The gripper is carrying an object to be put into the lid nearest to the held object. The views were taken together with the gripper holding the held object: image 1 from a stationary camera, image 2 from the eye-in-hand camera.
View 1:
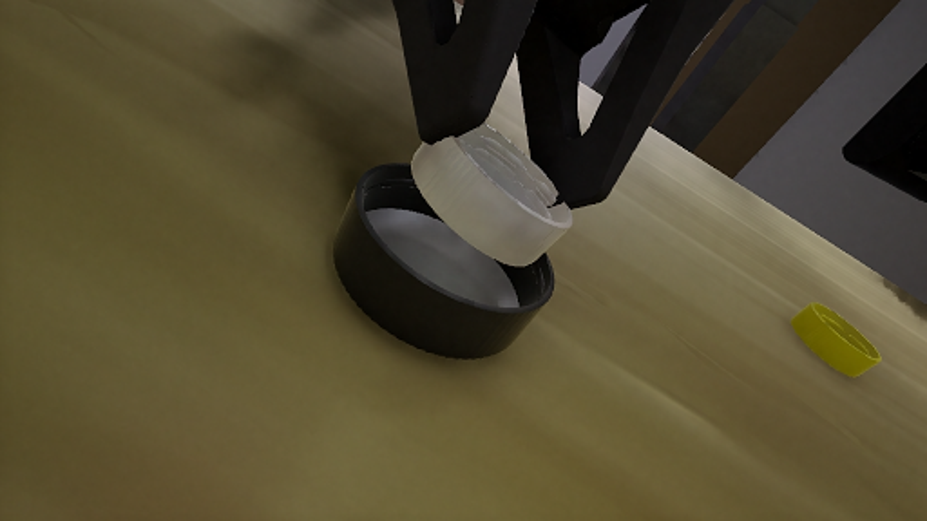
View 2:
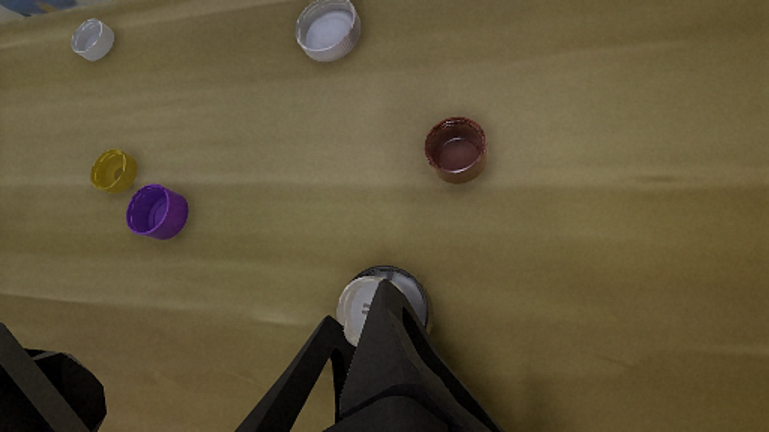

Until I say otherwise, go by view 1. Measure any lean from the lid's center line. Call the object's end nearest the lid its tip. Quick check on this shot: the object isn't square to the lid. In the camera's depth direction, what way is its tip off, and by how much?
Toward the camera, 4.5°

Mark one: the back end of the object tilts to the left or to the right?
right

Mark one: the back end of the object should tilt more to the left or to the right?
left
